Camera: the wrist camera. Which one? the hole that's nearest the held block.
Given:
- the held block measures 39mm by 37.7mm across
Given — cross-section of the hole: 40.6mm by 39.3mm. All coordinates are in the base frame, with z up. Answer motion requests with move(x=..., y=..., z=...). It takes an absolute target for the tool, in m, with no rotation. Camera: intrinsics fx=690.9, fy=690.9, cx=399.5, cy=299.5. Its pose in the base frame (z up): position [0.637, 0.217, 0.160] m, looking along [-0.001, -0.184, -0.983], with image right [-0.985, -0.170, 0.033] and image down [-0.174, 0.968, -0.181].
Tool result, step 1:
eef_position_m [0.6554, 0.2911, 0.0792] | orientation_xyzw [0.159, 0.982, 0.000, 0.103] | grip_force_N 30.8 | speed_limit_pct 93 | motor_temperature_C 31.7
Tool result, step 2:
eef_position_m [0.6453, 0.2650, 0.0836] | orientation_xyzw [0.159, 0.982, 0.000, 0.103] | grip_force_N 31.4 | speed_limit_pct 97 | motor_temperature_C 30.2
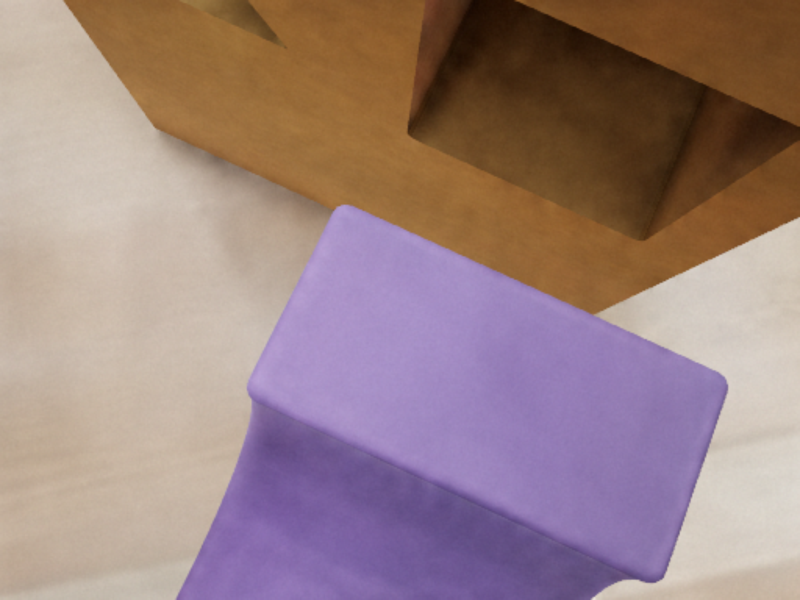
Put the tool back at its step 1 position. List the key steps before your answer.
Now at [0.6453, 0.2650, 0.0836]
Move by [0.0101, 0.0261, -0.0044]
x: 0.6453 + 0.0101 = 0.6554
y: 0.2650 + 0.0261 = 0.2911
z: 0.0836 - 0.0044 = 0.0792
Final answer: move(x=0.6554, y=0.2911, z=0.0792)
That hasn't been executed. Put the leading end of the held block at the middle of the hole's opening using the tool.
move(x=0.6402, y=0.2398, z=0.0812)
